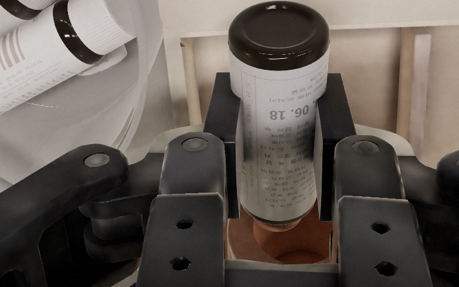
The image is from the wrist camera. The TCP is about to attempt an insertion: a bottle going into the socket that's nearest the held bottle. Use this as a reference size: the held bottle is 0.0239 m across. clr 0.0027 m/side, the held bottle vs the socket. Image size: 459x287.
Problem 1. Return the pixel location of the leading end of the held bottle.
(277, 210)
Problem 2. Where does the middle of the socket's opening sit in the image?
(298, 225)
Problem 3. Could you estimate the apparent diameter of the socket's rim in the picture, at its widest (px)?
92 px
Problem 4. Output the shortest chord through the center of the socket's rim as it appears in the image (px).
75 px
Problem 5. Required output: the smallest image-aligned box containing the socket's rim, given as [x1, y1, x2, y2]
[253, 190, 345, 264]
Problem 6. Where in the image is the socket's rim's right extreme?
(345, 223)
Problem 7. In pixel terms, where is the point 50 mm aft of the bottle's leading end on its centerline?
(278, 90)
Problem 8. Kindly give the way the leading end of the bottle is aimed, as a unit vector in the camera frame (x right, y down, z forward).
[0.06, 0.72, 0.69]
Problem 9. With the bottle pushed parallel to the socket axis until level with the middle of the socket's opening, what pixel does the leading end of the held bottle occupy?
(278, 225)
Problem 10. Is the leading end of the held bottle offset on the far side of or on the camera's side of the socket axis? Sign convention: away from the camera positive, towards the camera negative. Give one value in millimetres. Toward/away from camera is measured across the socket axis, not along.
0.4
